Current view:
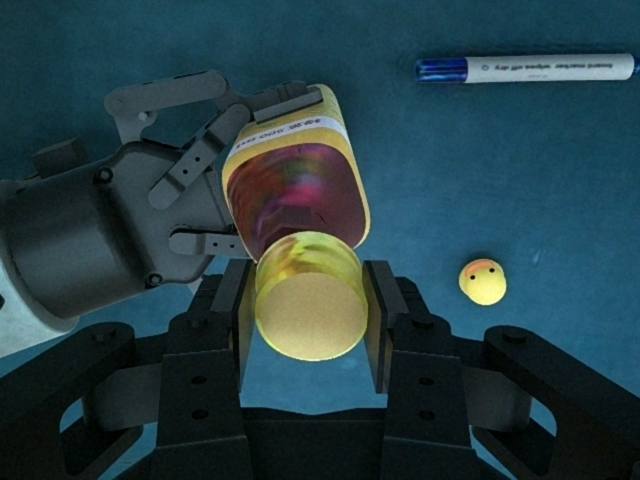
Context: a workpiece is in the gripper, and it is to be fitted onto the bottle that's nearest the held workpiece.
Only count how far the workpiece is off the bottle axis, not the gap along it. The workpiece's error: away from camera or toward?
Toward the camera.
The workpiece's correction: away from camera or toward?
Away from the camera.
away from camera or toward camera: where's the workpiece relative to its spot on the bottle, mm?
toward camera, 6.6 mm
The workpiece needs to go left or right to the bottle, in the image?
Left
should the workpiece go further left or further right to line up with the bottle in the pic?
further left
